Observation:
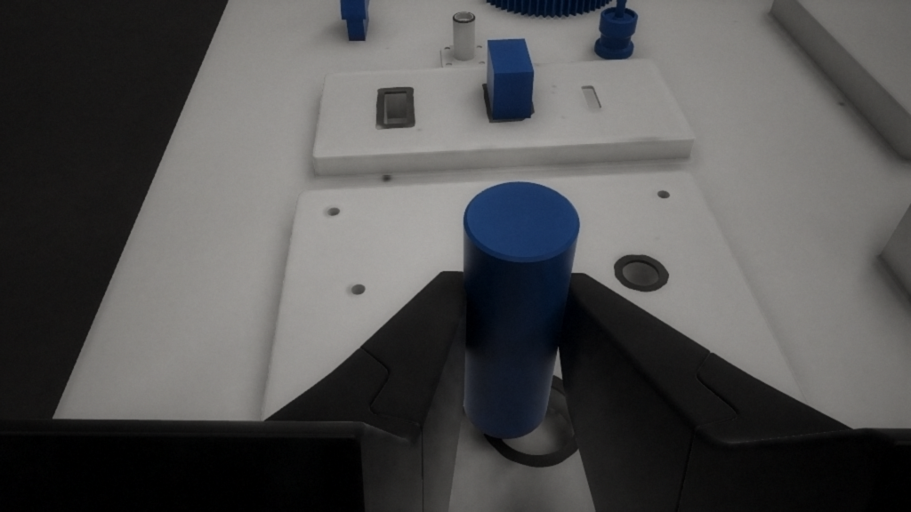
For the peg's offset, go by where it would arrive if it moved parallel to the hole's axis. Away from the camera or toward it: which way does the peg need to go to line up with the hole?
away
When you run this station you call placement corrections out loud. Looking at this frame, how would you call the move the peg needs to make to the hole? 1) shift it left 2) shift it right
2
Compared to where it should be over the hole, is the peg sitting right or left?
left
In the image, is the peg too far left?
Yes
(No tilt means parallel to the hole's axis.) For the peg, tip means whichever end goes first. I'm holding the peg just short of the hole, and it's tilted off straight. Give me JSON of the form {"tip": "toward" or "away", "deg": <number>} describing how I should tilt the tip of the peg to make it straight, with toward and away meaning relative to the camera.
{"tip": "toward", "deg": 2.5}
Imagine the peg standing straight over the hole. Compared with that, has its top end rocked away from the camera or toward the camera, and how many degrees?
Toward the camera, 2.5 degrees.
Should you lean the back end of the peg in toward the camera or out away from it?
away
